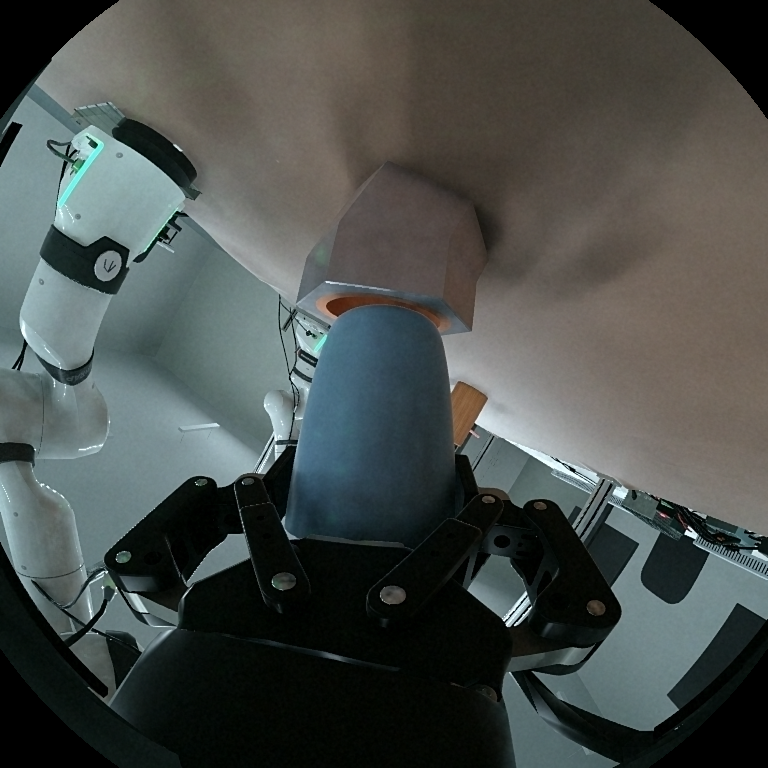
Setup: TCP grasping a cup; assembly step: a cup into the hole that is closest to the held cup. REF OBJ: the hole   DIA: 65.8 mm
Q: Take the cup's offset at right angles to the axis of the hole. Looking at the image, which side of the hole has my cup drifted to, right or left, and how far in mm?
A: Right, 3 mm

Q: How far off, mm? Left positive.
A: -3 mm

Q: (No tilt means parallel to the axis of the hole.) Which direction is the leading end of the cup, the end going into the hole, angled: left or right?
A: left

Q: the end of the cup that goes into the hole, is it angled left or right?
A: left

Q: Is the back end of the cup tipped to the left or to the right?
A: right

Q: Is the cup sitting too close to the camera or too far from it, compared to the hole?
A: Too close

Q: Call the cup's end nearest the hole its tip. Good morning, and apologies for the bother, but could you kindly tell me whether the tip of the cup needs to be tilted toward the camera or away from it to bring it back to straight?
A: Toward
